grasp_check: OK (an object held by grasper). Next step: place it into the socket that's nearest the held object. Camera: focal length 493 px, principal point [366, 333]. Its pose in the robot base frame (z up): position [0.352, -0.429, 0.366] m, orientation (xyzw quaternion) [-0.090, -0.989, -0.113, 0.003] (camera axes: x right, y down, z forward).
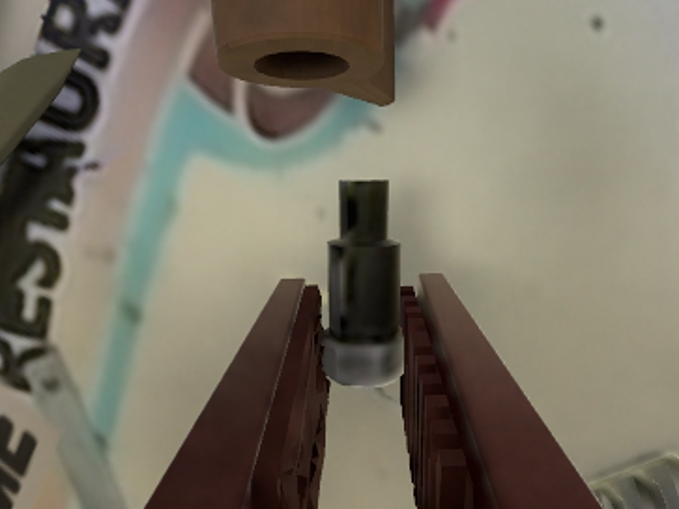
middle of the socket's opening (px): [301, 66]
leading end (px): [363, 179]
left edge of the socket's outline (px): [253, 67]
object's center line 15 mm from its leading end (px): [364, 290]
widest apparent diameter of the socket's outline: 97 px
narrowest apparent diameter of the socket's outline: 29 px
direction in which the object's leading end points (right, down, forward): [0.00, -0.95, -0.32]
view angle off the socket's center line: 75°
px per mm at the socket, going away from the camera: 2.4
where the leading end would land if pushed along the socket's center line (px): [360, 60]
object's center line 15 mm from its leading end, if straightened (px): [367, 292]
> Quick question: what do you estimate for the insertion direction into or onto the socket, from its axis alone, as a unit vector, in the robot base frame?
[-0.15, -0.99, 0.00]
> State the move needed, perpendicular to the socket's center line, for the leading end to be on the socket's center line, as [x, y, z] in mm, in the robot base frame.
[7.5, -1.1, -2.0]
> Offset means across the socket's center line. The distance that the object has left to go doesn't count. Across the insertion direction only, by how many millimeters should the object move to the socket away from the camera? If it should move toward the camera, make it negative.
+2 mm
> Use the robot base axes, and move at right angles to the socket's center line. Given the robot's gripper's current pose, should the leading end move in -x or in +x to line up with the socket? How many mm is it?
7 mm +x
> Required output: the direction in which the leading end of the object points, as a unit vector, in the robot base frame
[-0.17, -0.98, 0.10]
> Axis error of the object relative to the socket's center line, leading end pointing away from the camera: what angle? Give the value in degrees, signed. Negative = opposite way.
-6
